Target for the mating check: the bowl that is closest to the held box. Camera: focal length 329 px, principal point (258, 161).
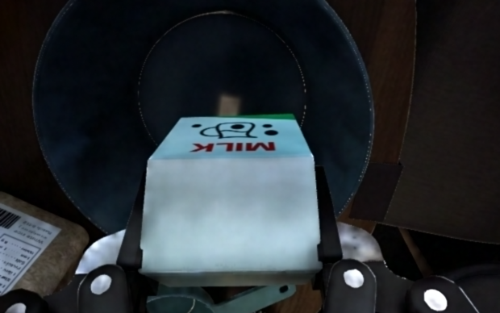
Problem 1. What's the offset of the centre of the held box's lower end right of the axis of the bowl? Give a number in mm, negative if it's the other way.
19.7
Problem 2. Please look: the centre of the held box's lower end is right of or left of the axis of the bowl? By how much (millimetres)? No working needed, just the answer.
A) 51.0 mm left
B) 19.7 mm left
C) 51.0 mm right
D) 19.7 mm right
D
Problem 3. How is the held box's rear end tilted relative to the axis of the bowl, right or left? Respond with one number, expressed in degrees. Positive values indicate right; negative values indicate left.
1
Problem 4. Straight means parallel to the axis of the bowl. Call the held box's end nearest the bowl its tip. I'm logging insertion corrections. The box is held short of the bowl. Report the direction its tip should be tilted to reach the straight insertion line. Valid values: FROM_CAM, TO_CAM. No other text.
TO_CAM
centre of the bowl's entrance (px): (204, 144)
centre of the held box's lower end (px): (239, 165)
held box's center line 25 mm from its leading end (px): (237, 188)
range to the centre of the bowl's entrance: 17.3 cm
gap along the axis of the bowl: 13.5 mm
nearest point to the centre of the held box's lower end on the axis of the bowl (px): (199, 156)
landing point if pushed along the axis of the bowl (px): (241, 153)
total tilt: 6°
